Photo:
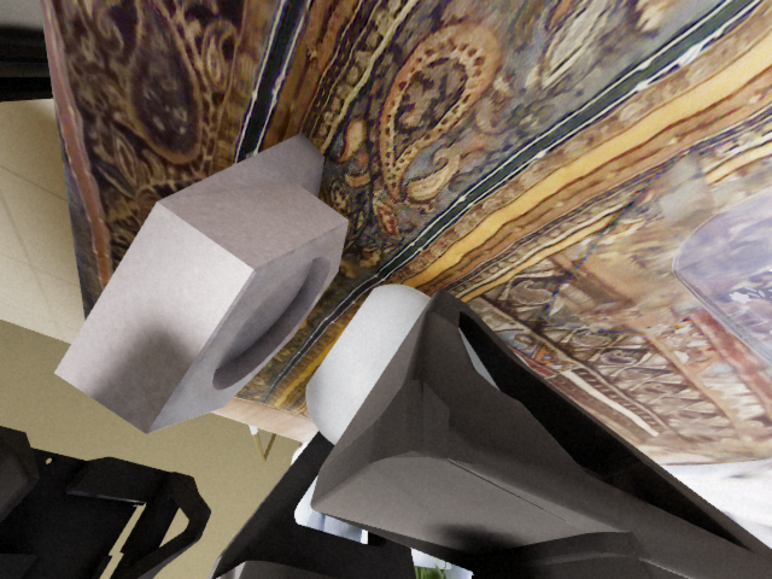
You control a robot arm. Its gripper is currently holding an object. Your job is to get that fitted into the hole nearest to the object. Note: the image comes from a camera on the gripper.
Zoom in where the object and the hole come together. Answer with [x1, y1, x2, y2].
[110, 150, 430, 470]
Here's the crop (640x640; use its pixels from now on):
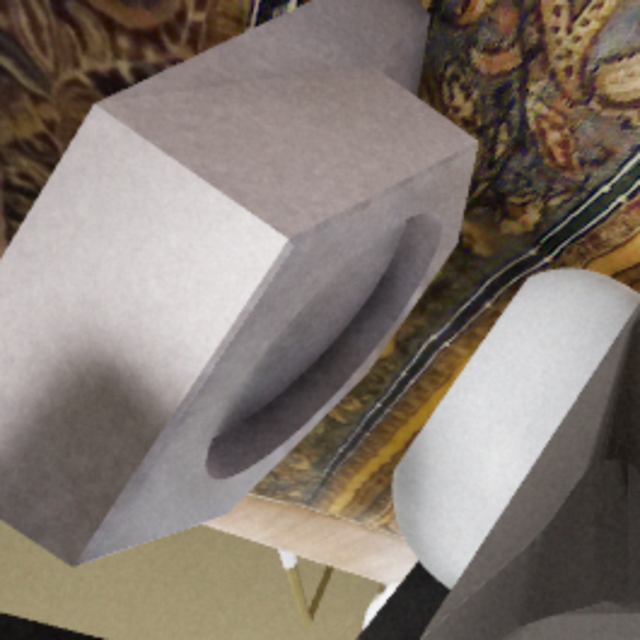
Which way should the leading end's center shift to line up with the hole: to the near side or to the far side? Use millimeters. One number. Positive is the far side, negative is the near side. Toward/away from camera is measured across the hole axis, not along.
5
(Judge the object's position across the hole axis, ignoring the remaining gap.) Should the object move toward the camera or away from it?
away
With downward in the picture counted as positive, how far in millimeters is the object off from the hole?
-9 mm
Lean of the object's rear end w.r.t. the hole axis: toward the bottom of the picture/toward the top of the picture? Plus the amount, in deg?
up, 0.9°
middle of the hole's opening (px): (347, 337)
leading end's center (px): (465, 368)
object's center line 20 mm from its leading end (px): (543, 420)
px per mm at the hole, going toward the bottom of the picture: 5.0
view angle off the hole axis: 76.4°
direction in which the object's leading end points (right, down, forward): [-0.82, -0.57, -0.04]
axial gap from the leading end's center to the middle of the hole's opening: 24 mm
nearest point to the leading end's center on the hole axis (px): (441, 402)
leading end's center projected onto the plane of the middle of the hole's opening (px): (370, 302)
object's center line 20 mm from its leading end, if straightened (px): (542, 422)
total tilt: 0.9°
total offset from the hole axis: 10 mm
